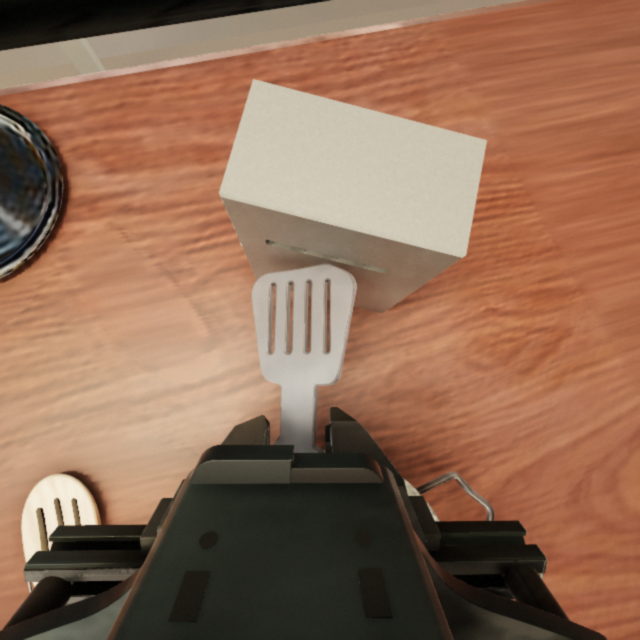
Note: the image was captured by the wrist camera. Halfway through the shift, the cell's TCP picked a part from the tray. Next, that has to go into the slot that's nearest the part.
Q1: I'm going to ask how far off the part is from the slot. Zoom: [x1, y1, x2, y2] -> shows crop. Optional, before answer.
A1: [140, 150, 500, 510]
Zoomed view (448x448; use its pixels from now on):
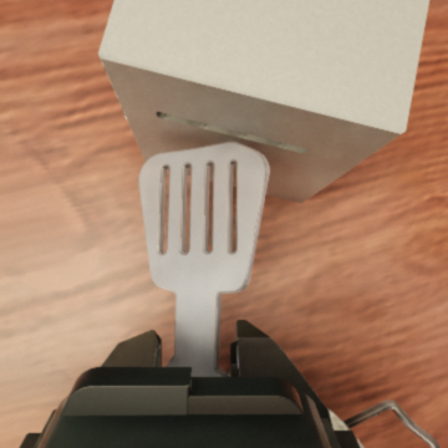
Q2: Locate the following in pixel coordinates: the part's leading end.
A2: (201, 145)
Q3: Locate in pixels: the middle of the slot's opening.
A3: (232, 133)
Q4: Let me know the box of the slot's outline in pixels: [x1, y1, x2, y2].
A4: [155, 111, 309, 154]
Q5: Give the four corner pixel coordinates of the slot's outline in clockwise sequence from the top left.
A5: (155, 111), (309, 149), (305, 154), (157, 117)
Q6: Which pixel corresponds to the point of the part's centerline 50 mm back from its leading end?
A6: (196, 329)
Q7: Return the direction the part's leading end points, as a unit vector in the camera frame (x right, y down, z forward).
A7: [0.02, -0.99, 0.13]
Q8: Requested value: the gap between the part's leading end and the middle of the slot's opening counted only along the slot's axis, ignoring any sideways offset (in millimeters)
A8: 2.8 mm
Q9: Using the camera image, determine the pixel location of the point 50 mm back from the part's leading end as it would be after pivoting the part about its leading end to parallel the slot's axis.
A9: (155, 324)
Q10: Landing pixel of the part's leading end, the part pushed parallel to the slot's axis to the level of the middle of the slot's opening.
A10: (203, 135)
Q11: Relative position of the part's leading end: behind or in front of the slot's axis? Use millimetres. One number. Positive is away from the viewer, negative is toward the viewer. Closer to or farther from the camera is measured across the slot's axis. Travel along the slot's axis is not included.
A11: 8.6
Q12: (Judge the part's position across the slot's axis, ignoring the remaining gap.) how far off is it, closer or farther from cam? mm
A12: farther, 8.6 mm
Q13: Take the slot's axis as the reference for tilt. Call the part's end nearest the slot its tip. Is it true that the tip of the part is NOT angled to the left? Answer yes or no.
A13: no
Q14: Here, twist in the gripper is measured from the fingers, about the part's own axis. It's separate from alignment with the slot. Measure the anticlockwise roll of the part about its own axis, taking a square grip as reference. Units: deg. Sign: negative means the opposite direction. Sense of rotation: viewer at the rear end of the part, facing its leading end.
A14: 25
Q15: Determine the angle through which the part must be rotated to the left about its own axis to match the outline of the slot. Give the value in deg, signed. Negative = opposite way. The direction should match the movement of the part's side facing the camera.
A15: -26
